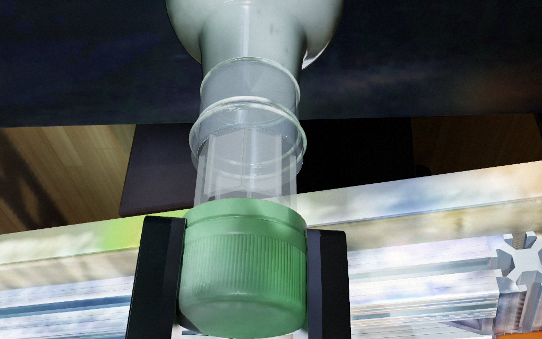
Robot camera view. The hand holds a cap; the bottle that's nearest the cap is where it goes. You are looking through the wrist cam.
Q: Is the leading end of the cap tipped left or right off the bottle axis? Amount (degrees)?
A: 0°
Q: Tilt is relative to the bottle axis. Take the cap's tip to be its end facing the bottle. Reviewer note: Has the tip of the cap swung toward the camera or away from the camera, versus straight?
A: The tip has swung 4° toward the camera.
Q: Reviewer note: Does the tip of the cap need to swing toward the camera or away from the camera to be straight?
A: The tip needs to swing 4° away from the camera.
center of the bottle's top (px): (244, 214)
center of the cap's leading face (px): (244, 228)
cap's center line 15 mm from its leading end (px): (240, 301)
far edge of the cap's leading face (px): (242, 253)
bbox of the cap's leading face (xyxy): [180, 196, 307, 254]
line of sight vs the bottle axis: 58°
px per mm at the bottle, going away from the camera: 2.7
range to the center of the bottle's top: 11.5 cm
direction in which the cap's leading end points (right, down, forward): [0.01, -0.85, 0.53]
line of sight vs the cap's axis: 64°
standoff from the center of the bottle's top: 3.0 mm
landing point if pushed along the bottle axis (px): (244, 215)
